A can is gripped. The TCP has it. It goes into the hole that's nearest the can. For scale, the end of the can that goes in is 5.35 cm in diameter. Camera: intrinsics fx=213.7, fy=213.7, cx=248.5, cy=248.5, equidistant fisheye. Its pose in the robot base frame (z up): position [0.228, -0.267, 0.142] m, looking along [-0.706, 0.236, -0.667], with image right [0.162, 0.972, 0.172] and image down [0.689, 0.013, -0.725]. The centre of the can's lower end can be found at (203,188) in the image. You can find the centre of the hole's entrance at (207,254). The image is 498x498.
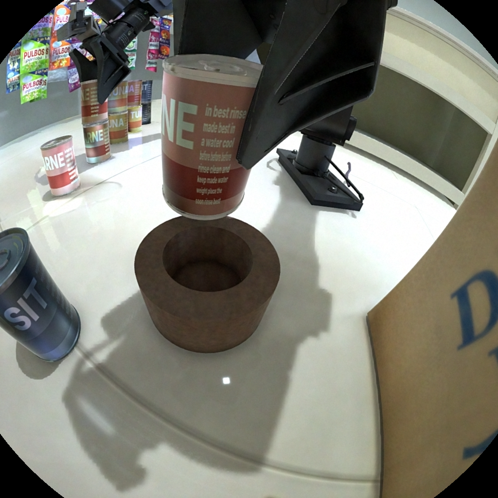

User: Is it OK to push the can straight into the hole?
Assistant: No. Tilt the can's top 2.0 deg left and 14.8 deg away from the camera, pivoting on its leading end. Move the can 5 mm right and 31 mm towards the camera. Then push it straight in.
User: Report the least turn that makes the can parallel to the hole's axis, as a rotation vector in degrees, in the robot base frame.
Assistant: [2, -15, 0]
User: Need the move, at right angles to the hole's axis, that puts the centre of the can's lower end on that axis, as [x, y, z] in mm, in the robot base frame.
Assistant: [31.0, 4.0, 0.0]
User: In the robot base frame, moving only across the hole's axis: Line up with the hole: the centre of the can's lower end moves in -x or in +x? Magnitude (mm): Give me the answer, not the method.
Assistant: +x, 31 mm
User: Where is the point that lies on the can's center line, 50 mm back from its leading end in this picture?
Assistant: (213,118)
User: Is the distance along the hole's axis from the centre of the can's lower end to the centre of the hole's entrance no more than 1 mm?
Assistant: No
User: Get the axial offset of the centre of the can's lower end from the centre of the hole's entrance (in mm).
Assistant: 29 mm
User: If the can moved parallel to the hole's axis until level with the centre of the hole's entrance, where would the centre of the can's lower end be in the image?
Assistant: (201,223)
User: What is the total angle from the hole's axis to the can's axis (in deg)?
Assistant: 14.9 deg
